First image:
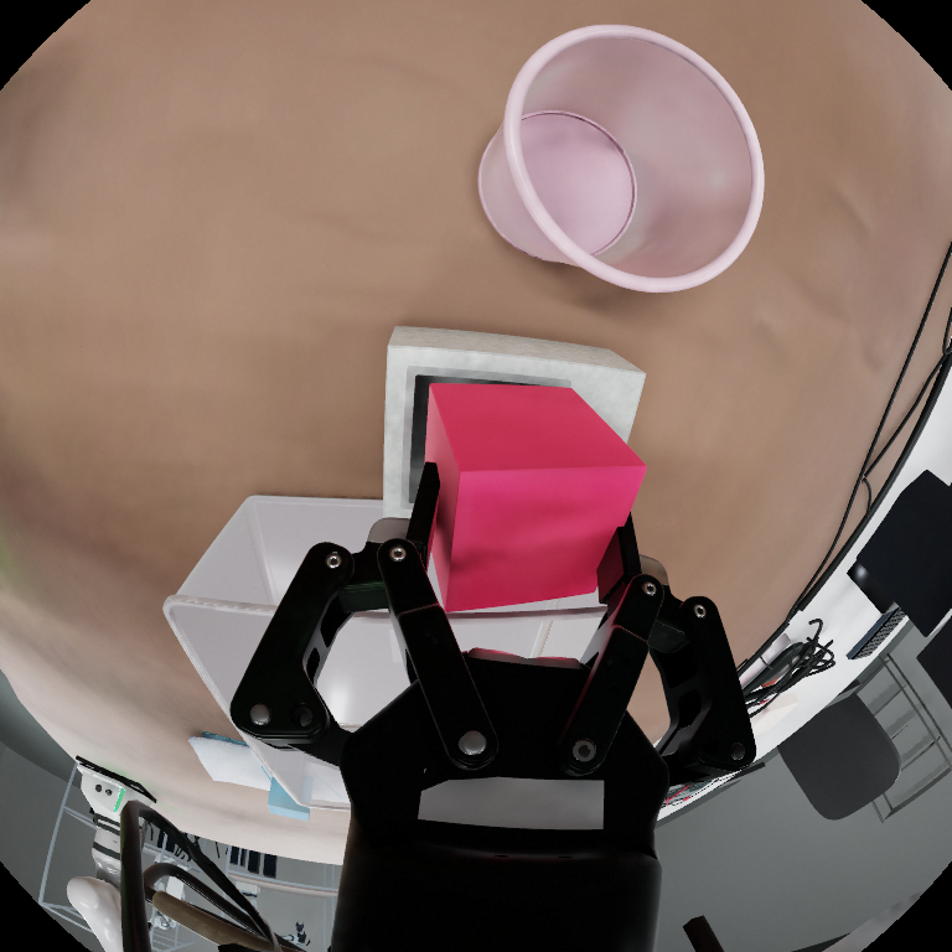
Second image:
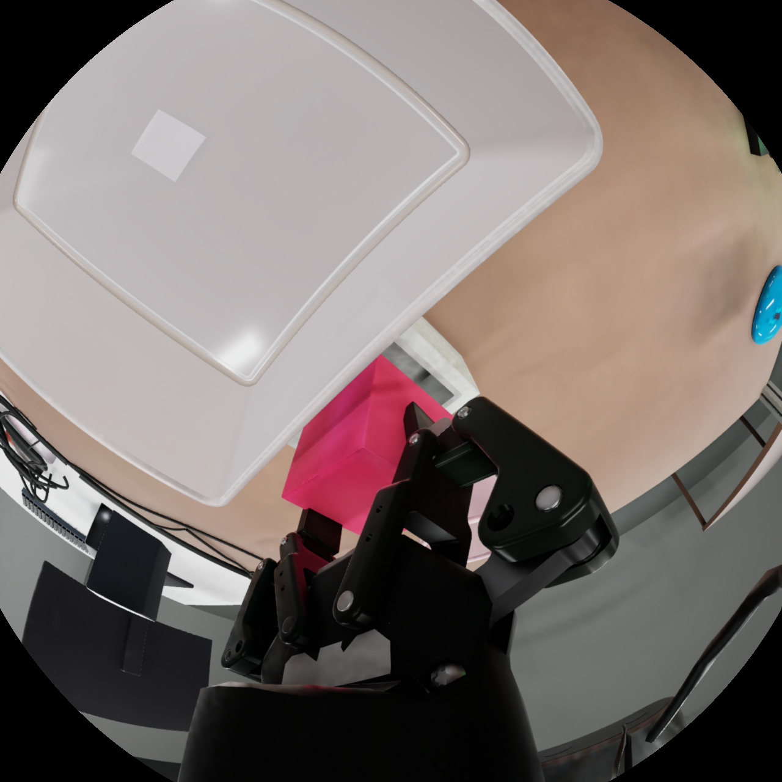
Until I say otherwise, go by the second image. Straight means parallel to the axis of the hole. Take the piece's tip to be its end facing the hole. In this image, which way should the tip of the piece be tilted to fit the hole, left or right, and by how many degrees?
Left, 8 degrees

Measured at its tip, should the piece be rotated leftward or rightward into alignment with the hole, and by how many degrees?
Leftward, 8°

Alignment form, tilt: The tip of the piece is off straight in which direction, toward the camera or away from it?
The tip is off straight by 2° toward the camera.

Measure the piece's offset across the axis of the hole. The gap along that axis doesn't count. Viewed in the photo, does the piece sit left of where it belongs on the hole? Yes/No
Yes

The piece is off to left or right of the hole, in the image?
Left

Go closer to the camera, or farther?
Closer.

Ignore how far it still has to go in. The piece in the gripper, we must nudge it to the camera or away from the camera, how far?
To the camera, 5.2 mm.
